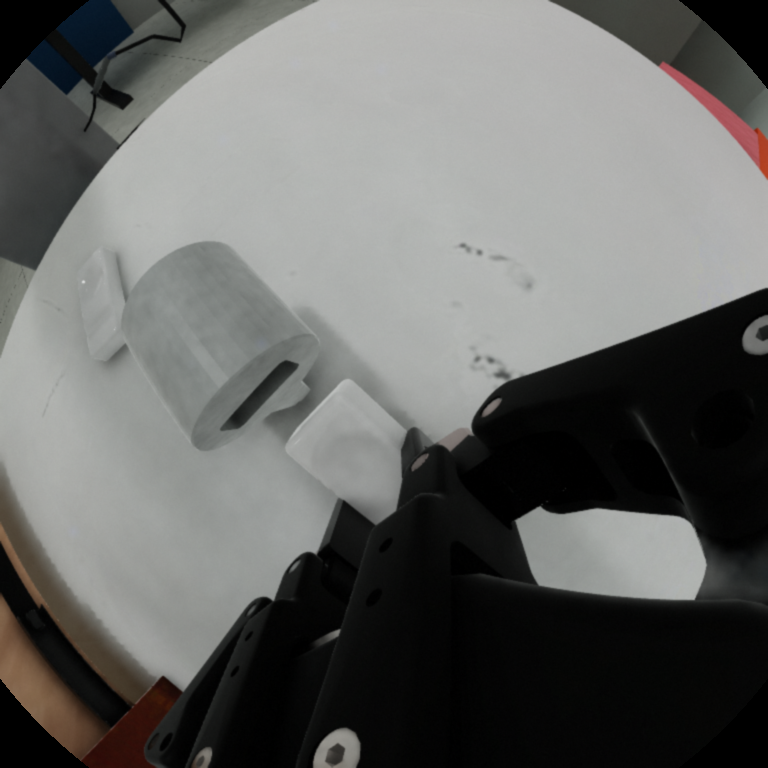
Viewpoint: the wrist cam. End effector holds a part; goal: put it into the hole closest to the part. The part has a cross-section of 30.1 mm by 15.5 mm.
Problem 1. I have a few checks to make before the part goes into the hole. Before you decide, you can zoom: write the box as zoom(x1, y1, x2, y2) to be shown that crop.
zoom(90, 230, 390, 530)
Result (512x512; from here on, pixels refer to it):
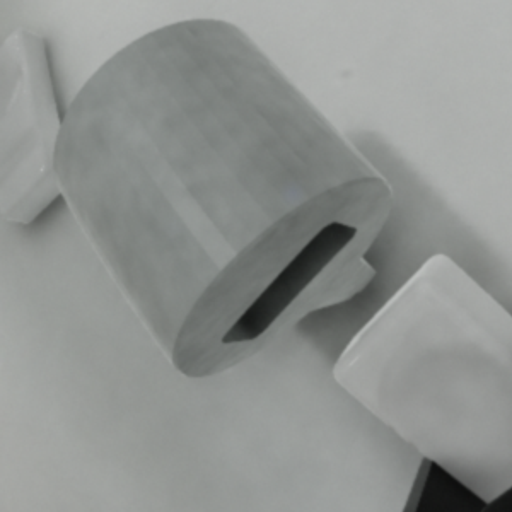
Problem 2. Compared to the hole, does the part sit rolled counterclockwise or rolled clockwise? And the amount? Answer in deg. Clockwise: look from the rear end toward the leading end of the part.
19 deg counterclockwise
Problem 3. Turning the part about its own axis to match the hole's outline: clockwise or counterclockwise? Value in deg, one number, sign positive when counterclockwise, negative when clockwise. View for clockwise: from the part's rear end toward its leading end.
-19
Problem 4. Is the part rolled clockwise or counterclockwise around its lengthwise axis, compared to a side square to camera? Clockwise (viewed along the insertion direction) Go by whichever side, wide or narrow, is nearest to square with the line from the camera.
Counterclockwise
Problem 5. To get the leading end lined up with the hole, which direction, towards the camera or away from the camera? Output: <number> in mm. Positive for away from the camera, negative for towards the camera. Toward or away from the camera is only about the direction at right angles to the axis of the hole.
-4
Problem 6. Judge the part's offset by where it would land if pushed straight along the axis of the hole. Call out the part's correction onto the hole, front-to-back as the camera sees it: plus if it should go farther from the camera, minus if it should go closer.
-4 mm
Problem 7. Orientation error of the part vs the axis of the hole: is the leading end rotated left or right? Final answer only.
Left
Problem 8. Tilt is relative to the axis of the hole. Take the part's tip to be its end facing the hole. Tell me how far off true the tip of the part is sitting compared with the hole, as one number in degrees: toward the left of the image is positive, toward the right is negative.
5°
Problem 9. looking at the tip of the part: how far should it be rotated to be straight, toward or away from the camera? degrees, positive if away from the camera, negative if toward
+12°
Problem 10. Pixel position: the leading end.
(381, 310)
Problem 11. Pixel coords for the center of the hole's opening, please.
(289, 285)
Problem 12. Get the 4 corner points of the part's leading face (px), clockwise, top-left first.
(440, 247), (420, 273), (323, 373), (350, 339)
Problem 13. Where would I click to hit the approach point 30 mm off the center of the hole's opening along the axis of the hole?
(399, 407)
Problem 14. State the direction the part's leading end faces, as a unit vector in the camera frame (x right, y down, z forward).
[-0.72, -0.68, -0.14]
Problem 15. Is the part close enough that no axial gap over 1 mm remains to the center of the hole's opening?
No
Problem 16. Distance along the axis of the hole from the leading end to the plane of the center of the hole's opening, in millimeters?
14 mm
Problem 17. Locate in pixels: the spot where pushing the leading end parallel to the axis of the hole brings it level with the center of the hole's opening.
(331, 255)
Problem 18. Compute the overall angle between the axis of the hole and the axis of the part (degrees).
13
